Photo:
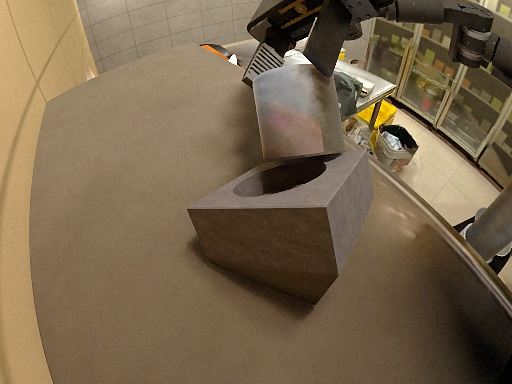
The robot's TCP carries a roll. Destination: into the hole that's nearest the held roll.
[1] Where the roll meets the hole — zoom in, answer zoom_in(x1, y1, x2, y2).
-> zoom_in(160, 60, 390, 290)
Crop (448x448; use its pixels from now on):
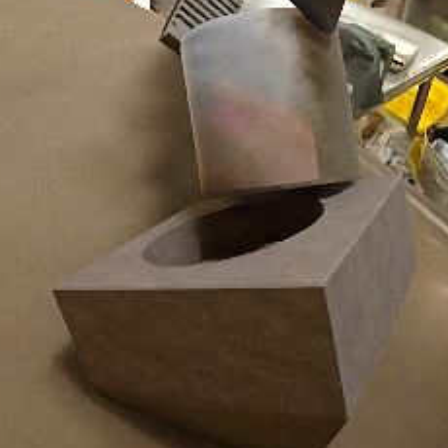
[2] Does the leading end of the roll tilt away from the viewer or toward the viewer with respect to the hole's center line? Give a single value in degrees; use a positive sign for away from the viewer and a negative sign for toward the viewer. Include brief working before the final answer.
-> If it were straight, the roll would be seen about 79° from end-on
It's seen about 87° from end-on
Its back end leans 87 - 79 = 8° away from the viewer, so its leading end points toward the viewer
Answer: -8
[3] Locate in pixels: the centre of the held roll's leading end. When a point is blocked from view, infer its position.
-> [280, 179]
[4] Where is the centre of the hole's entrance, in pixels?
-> [232, 227]
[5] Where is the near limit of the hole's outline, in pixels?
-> [232, 257]
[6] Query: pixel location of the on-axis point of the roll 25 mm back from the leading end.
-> [270, 108]
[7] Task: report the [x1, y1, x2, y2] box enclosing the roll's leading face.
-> [201, 169, 360, 191]
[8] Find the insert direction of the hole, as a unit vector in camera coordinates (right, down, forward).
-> [0.29, 0.92, 0.28]
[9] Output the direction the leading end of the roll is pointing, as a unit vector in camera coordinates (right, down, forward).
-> [0.15, 0.97, 0.18]
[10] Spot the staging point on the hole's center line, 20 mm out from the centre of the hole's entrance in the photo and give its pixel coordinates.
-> [214, 163]
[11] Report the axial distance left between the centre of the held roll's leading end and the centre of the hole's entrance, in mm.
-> 5.2
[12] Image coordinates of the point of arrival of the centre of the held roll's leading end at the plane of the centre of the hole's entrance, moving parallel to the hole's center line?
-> [284, 193]
